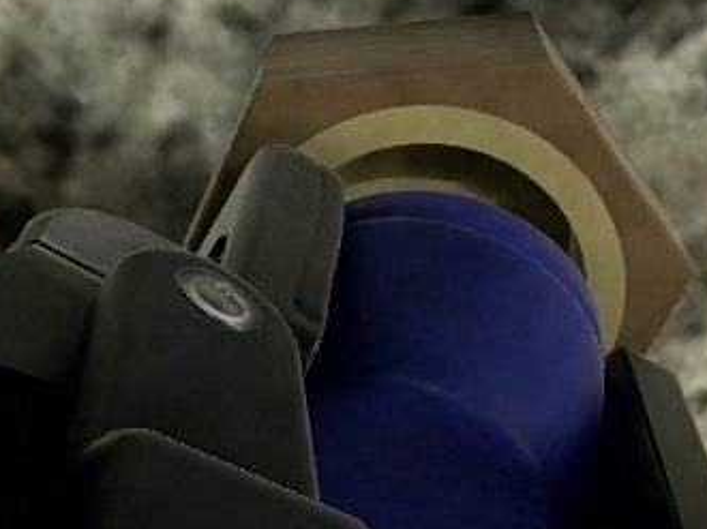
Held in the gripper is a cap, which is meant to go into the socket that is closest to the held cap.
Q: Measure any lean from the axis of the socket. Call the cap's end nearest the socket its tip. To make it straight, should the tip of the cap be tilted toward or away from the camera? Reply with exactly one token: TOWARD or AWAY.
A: AWAY

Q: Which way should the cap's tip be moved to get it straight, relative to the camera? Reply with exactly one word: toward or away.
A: away

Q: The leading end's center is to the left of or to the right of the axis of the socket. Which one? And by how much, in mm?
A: 1 mm right

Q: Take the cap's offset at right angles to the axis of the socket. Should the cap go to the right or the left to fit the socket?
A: It should go to the left.

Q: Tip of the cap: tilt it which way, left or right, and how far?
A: 12° to the left

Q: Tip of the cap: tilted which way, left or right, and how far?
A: 12° to the right

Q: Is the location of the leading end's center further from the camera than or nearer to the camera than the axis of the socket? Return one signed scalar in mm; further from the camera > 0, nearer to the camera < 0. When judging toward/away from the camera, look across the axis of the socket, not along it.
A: -4

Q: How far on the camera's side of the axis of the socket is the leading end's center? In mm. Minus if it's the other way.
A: 4

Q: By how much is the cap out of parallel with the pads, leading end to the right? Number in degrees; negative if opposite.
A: 0

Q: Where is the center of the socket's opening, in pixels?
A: (423, 298)

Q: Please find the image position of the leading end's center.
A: (435, 319)

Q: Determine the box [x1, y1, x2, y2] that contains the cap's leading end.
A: [275, 181, 603, 440]

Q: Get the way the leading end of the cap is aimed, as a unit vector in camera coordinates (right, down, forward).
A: [0.22, -0.59, 0.78]

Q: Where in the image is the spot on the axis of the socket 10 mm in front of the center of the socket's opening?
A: (425, 344)

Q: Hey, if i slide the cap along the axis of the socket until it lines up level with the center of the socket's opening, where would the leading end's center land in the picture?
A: (431, 262)

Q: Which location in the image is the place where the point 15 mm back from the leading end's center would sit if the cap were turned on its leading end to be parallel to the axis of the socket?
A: (441, 403)
